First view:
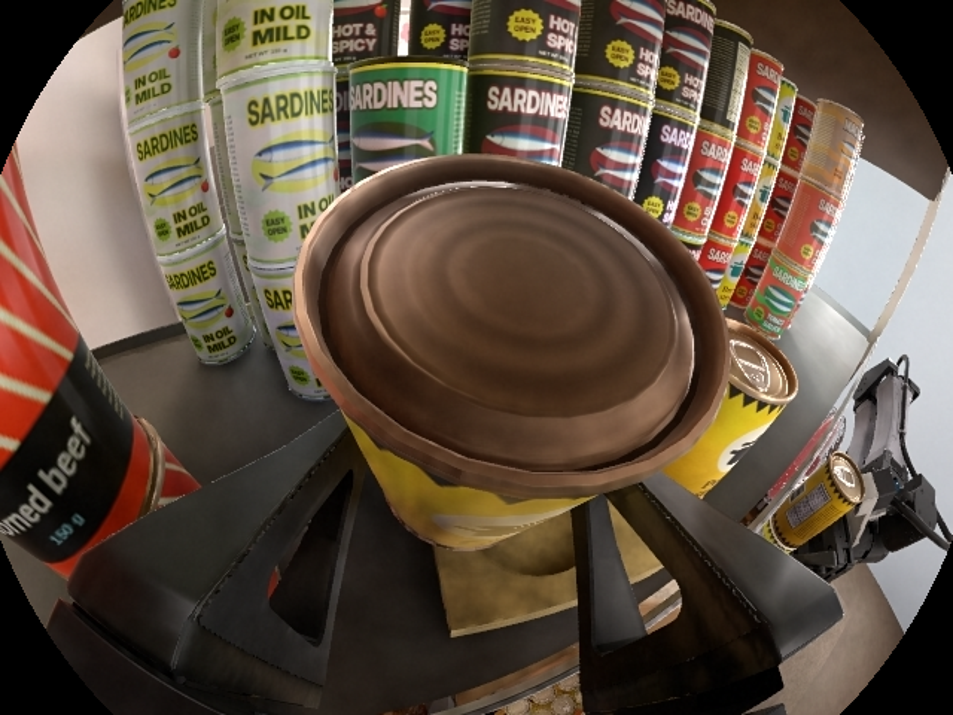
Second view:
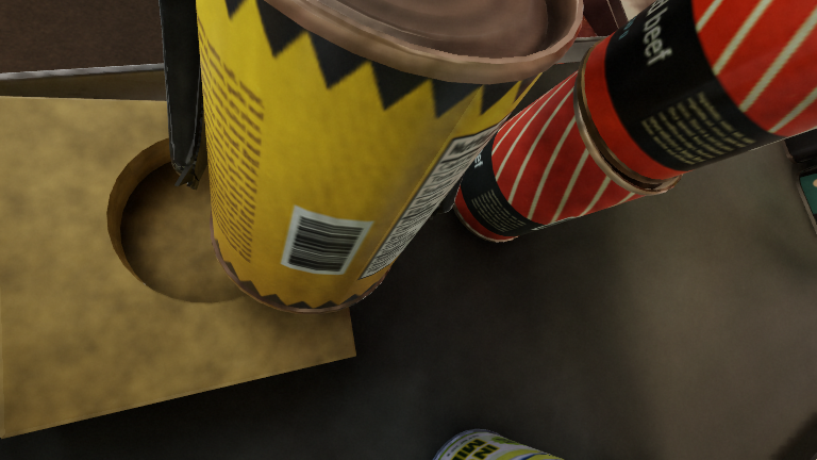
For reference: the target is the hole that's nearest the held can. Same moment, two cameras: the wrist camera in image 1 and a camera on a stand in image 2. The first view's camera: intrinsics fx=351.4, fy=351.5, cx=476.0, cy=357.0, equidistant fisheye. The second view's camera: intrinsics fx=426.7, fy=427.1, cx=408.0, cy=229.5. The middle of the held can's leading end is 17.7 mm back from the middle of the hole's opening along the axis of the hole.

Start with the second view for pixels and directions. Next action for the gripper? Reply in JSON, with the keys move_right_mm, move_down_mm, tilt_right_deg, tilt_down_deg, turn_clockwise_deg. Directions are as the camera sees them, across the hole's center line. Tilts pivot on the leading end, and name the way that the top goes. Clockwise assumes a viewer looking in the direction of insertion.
{"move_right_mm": -27.1, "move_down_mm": -5.4, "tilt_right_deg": 3, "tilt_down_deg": 15, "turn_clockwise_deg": 0}
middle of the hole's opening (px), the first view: (536, 505)
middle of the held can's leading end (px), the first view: (463, 469)
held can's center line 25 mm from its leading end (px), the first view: (472, 442)
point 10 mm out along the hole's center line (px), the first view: (542, 492)
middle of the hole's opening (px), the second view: (212, 214)
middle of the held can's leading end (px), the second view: (309, 226)
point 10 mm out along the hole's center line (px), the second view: (212, 205)
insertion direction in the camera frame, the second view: [-0.40, 0.21, 0.89]
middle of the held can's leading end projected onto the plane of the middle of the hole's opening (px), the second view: (299, 238)
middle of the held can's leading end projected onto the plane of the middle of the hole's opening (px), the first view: (461, 493)

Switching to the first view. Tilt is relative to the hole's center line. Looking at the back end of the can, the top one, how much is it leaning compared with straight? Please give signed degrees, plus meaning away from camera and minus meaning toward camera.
-13°

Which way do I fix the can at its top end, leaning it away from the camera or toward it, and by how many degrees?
Away from the camera, 13°
